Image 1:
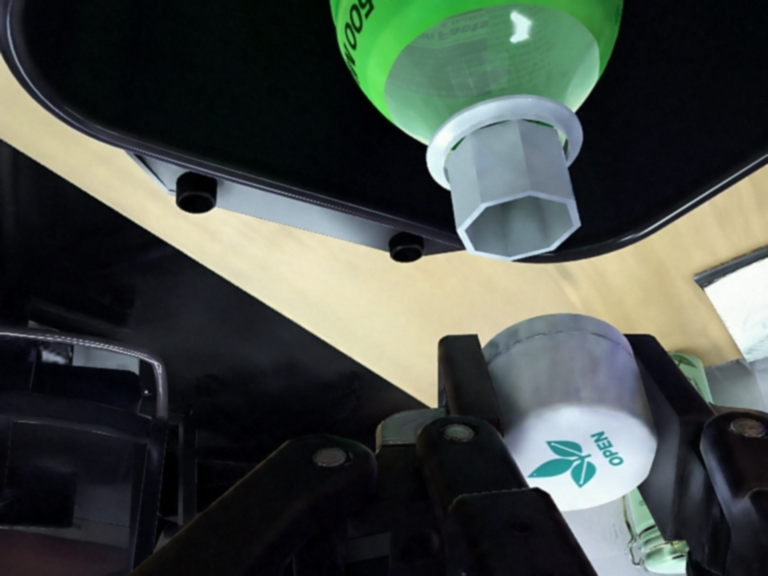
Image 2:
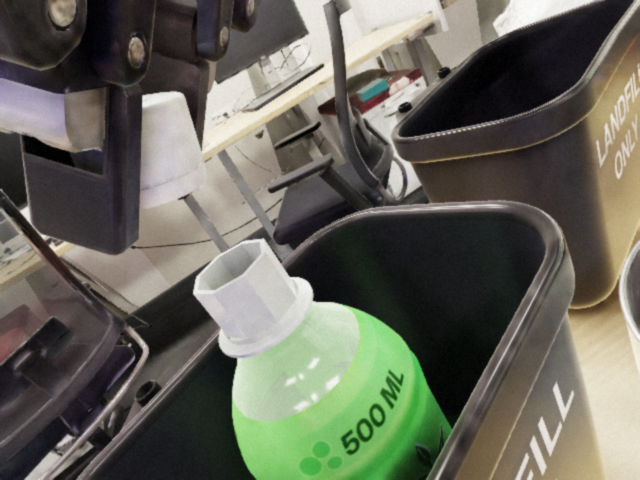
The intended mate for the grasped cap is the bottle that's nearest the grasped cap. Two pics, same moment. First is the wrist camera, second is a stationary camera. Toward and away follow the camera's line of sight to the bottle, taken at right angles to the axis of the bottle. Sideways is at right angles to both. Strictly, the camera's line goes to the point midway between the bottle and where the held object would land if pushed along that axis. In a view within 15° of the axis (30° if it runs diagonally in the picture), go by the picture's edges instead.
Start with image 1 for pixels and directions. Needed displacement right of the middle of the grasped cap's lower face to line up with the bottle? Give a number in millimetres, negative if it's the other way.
-0.9

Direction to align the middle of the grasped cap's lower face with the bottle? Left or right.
Left

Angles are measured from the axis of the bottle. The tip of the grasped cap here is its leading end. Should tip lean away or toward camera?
toward

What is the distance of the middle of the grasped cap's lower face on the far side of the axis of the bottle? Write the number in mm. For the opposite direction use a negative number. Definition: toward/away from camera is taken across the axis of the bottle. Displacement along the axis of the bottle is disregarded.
5.0

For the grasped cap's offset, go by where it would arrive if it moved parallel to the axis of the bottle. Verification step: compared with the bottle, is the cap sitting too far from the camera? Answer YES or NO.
YES

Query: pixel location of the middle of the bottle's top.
(519, 228)

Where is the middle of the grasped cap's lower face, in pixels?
(551, 370)

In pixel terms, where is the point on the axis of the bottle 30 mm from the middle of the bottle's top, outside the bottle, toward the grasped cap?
(545, 368)

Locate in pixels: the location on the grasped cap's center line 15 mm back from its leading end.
(564, 435)

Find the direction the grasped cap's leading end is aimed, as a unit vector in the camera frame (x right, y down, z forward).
[-0.01, -0.66, 0.75]

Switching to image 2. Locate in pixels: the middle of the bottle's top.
(229, 265)

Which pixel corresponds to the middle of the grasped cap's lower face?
(149, 189)

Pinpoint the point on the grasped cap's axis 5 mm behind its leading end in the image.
(142, 170)

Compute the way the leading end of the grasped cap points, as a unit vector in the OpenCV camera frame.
[0.15, 0.88, 0.46]

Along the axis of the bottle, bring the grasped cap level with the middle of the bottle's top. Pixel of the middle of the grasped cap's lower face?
(213, 274)

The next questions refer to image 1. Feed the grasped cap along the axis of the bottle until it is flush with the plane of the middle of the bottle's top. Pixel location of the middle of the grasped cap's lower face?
(525, 240)
